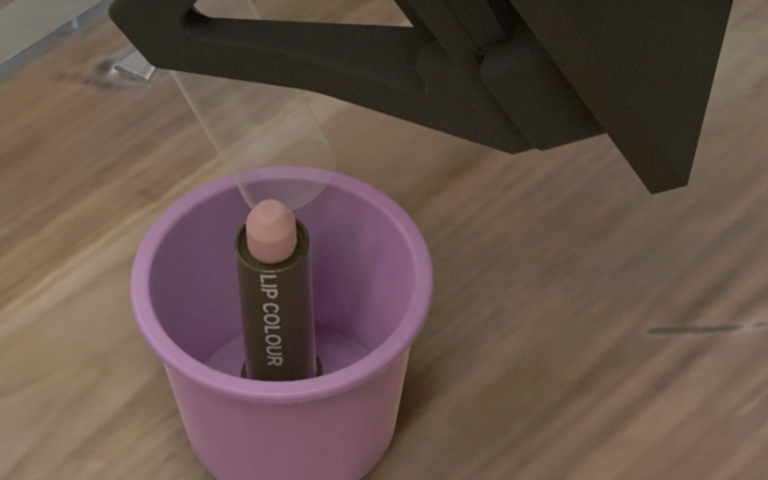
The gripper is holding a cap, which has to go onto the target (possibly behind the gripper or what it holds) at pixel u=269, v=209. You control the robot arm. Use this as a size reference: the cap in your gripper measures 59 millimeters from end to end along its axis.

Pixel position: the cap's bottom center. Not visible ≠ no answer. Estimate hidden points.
[290, 176]

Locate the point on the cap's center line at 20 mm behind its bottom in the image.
[247, 100]

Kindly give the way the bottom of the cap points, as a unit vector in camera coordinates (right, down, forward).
[0.36, 0.68, 0.64]

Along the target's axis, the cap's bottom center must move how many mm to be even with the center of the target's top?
13.2 mm

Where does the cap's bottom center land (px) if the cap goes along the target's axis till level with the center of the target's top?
[292, 222]

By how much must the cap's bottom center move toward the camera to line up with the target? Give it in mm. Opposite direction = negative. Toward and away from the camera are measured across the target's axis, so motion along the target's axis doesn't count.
-3.9

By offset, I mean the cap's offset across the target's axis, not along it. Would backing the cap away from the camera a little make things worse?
No

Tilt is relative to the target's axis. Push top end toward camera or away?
toward

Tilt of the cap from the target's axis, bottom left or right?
Right

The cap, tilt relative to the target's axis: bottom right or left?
Right
